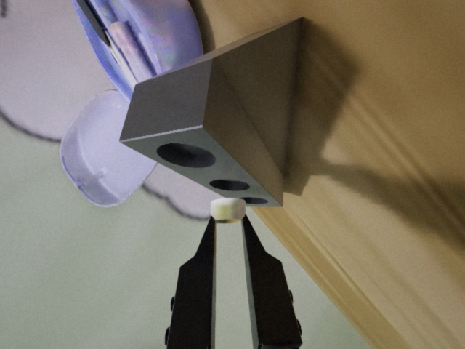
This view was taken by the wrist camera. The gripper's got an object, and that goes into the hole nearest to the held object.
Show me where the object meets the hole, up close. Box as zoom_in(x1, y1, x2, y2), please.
zoom_in(180, 160, 280, 260)
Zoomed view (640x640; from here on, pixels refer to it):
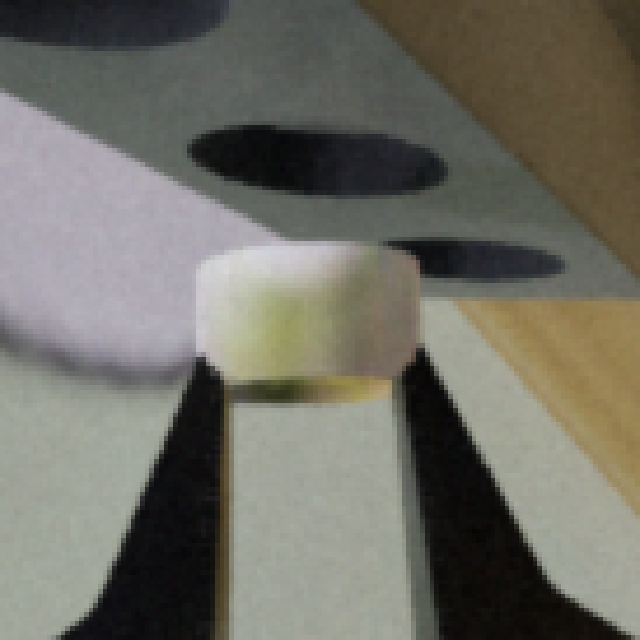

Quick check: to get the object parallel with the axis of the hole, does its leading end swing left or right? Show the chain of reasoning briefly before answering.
Leading end at [308, 268]
10 mm back along its center line: [312, 382]
If it were straight, that would be at [298, 382]
The difference has a component of 14.0 px right
At about 11.6 px/mm, that's 14.0 / 11.6 = 1.2 mm
Its back end leans asin(1.2 / 10) = 7° that way, so its leading end points left
Answer: Right

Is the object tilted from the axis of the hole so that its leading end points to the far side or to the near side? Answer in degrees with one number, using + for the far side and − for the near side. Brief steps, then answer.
If it were straight, the object would be seen about 79° from end-on
It's seen about 77° from end-on
Its back end leans 79 - 77 = 2° to the near side, so its leading end points to the far side
Answer: +2

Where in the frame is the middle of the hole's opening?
[318, 164]

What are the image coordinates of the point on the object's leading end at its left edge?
[197, 272]

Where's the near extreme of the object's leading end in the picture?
[310, 242]

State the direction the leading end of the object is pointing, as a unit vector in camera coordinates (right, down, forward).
[-0.04, -0.94, 0.35]

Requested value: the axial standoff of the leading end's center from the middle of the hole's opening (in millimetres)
9.6 mm

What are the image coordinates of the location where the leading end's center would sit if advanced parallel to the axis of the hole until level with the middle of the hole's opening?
[317, 165]

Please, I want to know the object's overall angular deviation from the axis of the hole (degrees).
7°

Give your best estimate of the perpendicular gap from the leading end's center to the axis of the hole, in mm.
0.4 mm
